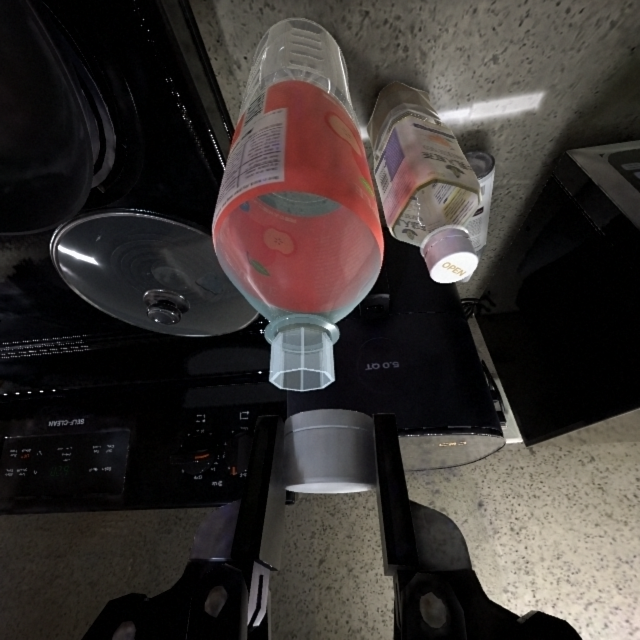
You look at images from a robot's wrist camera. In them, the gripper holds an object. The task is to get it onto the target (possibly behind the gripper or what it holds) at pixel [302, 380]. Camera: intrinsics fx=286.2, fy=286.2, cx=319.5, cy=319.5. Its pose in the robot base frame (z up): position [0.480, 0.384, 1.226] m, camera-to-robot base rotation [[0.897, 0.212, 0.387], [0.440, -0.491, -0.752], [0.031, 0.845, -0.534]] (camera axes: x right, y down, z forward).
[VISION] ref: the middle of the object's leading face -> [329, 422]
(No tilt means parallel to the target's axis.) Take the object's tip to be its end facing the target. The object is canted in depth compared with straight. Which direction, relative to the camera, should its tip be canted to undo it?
Toward the camera
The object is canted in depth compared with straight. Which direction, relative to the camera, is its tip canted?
Away from the camera
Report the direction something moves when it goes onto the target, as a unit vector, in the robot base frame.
[0.00, 0.00, -1.00]
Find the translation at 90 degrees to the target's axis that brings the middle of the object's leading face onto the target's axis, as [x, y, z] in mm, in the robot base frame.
[-7.1, -7.7, 0.0]
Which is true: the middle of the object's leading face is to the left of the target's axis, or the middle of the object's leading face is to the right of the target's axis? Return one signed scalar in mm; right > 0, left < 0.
9.7
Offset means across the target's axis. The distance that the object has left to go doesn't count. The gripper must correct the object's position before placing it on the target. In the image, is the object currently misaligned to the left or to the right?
To the right
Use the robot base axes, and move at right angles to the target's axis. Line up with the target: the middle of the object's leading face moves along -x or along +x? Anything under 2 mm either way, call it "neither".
-x
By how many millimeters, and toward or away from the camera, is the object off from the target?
3.9 mm toward the camera.
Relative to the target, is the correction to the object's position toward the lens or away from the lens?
Away from the lens
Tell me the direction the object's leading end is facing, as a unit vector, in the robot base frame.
[0.04, -0.05, -1.00]
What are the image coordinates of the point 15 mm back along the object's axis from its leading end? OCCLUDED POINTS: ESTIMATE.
[330, 470]
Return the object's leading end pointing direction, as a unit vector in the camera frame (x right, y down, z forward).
[-0.01, -0.81, 0.59]
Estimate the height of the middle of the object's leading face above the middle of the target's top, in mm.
17.3
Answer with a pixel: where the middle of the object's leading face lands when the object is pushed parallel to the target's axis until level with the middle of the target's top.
[326, 376]
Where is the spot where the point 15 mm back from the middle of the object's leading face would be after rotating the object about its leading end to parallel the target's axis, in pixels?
[331, 470]
